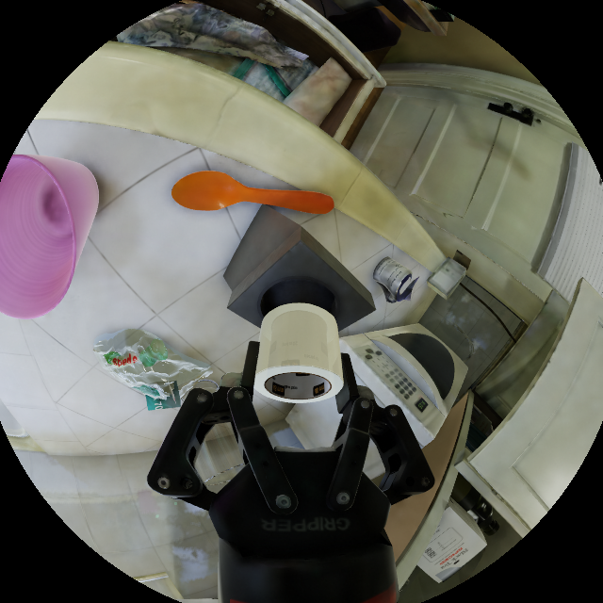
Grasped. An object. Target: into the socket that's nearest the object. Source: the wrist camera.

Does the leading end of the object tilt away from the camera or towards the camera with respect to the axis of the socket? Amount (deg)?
away, 1°
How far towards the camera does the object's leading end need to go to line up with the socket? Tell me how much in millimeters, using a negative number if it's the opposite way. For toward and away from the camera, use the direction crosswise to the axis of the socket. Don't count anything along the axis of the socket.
9
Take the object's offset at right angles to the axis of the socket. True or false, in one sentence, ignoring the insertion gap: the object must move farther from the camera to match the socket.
False, it must not move farther from the camera.
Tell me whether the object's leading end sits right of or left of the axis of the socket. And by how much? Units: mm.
right, 1 mm
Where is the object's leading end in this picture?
x=299, y=329
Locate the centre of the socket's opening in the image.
x=298, y=309
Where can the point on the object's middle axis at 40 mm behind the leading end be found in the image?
x=298, y=376
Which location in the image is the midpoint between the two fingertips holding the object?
x=297, y=351
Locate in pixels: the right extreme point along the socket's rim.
x=337, y=310
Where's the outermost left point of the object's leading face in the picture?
x=261, y=328
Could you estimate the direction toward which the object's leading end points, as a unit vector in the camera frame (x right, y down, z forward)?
[0.01, -0.69, 0.72]
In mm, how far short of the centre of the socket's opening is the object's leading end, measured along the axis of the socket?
13 mm
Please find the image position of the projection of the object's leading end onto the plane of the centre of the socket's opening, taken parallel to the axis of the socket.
x=299, y=316
